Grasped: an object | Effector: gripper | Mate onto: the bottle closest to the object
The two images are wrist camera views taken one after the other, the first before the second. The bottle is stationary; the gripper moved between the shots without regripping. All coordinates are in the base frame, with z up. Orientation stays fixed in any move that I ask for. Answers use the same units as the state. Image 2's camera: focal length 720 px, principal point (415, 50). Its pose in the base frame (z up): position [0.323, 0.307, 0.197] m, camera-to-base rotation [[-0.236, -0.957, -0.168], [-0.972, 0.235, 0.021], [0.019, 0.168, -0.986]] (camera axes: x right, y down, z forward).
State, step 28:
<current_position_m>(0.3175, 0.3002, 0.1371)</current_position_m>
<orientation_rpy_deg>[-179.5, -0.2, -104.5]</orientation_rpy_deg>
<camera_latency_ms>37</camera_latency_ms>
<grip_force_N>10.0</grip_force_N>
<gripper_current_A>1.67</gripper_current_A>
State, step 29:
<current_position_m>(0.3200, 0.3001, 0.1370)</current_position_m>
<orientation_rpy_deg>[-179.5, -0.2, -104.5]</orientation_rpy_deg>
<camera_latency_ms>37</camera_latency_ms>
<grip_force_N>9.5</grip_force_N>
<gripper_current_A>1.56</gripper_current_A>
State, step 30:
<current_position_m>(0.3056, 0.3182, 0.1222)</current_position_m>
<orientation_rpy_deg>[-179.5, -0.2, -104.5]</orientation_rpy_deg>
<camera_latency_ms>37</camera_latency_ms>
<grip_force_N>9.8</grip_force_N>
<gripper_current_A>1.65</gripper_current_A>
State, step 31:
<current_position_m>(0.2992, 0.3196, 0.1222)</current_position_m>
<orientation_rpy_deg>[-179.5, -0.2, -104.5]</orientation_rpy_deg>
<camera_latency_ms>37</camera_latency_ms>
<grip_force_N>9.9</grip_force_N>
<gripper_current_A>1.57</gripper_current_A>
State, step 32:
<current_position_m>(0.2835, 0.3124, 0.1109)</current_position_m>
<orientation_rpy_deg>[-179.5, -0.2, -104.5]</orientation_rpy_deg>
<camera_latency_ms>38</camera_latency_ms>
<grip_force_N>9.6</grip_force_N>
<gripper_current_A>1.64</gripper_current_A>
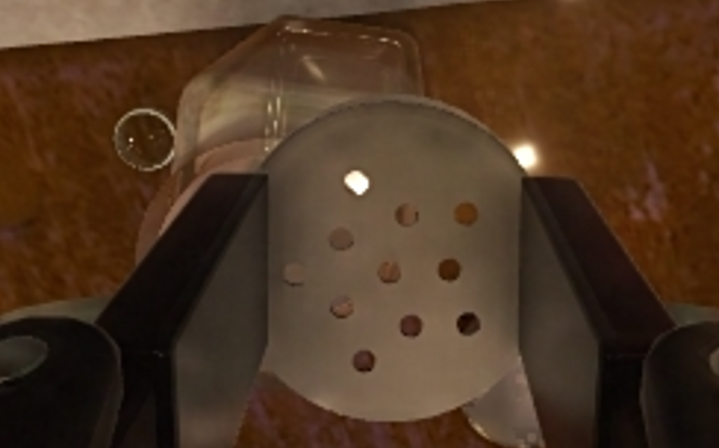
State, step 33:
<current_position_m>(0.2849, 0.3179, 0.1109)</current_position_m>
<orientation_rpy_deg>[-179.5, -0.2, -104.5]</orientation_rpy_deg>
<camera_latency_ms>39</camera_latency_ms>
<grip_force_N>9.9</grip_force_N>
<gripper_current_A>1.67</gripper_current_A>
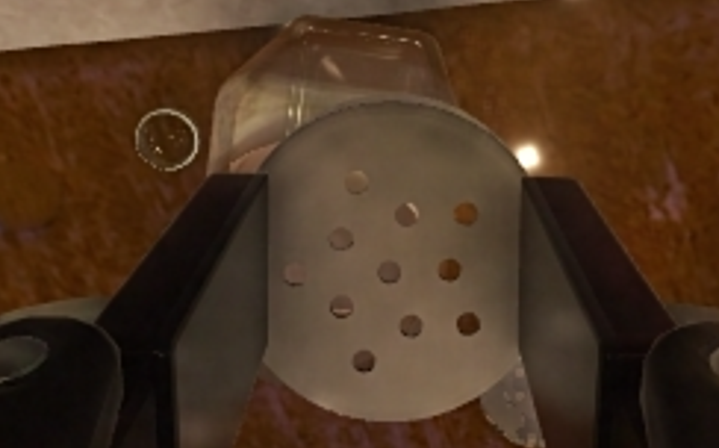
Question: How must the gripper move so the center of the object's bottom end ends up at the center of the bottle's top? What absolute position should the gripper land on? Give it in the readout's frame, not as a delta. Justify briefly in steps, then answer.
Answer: Now at (0.2849, 0.3179, 0.1109)
Move by (-0.0022, 0.0121, -0.0029)
x: 0.2849 - 0.0022 = 0.2827
y: 0.3179 + 0.0121 = 0.3300
z: 0.1109 - 0.0029 = 0.1080
Final answer: (0.2827, 0.3300, 0.1080)
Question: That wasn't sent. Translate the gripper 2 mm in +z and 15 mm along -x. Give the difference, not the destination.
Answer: (-0.0150, 0.0000, 0.0020)
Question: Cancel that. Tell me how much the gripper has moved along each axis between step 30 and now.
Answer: (-0.0207, -0.0003, -0.0113)
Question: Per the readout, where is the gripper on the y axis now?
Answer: 0.3179 m
